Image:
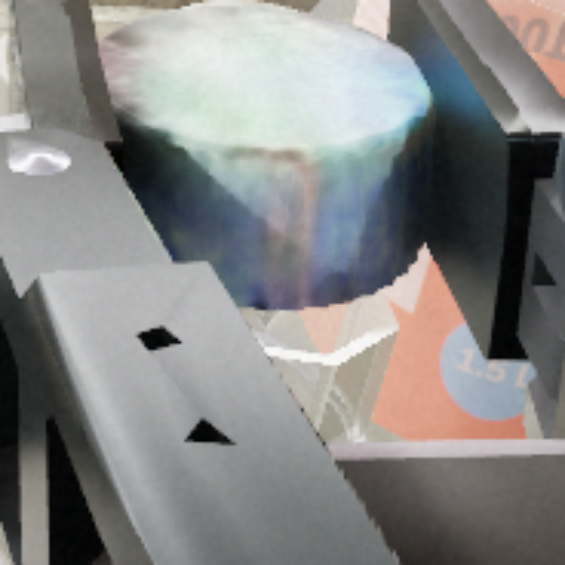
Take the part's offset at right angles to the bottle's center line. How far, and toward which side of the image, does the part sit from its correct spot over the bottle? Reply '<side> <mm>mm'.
left 2mm
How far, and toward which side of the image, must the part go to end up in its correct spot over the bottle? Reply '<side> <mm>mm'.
right 2mm
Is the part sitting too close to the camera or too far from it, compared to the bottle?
Too far
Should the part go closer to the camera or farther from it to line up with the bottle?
Closer
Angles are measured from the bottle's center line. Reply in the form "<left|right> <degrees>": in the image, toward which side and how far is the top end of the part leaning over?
left 10
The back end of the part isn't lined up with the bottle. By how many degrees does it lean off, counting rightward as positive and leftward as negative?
-10°
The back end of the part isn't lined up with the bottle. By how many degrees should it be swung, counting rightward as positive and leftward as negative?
+10°
